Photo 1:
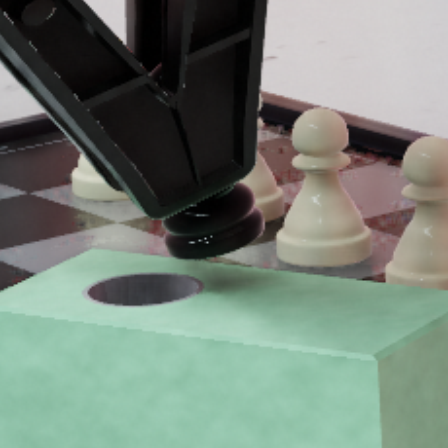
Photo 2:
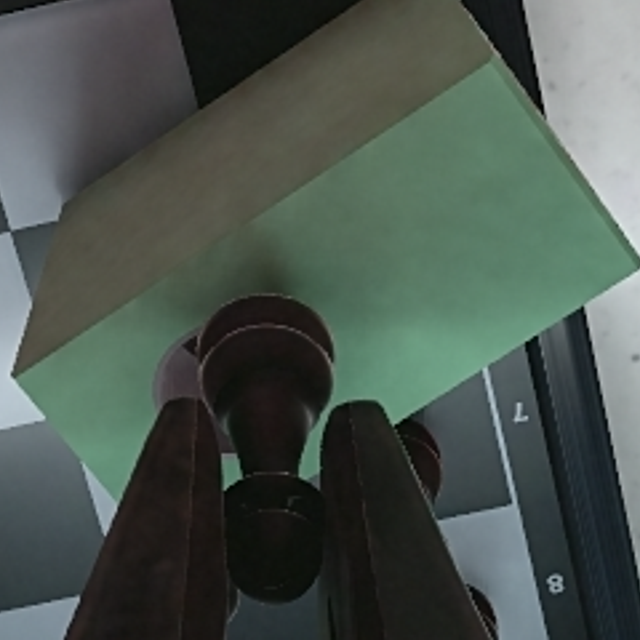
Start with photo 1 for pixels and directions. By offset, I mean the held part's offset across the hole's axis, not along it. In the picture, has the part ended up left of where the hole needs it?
No
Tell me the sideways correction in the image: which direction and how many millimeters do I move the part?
Left, 9.2 mm
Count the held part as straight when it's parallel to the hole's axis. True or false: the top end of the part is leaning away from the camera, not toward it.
False
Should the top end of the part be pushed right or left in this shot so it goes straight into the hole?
Right.
